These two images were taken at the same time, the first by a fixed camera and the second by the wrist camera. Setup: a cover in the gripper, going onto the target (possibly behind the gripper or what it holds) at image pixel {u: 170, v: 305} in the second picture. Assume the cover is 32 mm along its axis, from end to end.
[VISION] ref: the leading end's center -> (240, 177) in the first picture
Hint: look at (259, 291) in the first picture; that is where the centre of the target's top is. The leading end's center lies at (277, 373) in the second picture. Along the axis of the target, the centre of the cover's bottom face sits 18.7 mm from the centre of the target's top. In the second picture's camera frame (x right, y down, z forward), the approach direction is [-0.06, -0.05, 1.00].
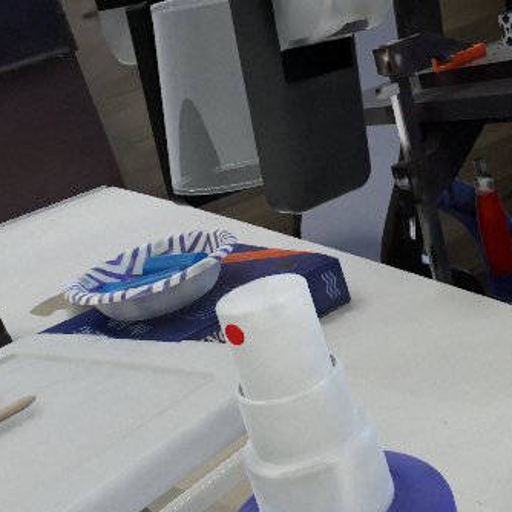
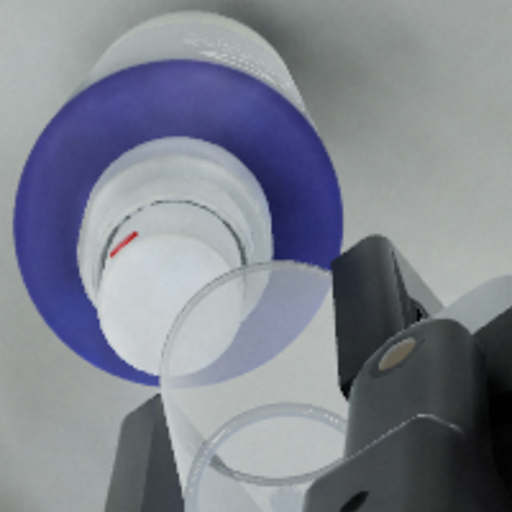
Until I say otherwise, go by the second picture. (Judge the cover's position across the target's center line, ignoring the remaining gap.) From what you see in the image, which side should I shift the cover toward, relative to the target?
The left
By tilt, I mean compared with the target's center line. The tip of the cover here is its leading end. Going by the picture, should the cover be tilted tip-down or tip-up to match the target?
tip-down
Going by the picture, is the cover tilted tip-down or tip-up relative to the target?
tip-up
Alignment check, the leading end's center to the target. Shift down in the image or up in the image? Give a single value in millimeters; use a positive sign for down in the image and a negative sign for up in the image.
-3.3
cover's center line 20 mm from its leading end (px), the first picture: (217, 65)
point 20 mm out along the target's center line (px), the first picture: (224, 186)
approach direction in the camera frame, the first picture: [0.28, 0.87, 0.39]
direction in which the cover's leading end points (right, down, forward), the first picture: [0.17, 0.90, 0.40]
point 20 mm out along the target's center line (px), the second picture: (164, 348)
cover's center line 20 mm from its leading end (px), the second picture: (283, 450)
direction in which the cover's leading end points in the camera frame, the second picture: [-0.05, -0.16, 0.99]
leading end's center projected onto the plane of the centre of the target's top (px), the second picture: (272, 331)
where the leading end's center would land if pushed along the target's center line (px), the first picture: (270, 268)
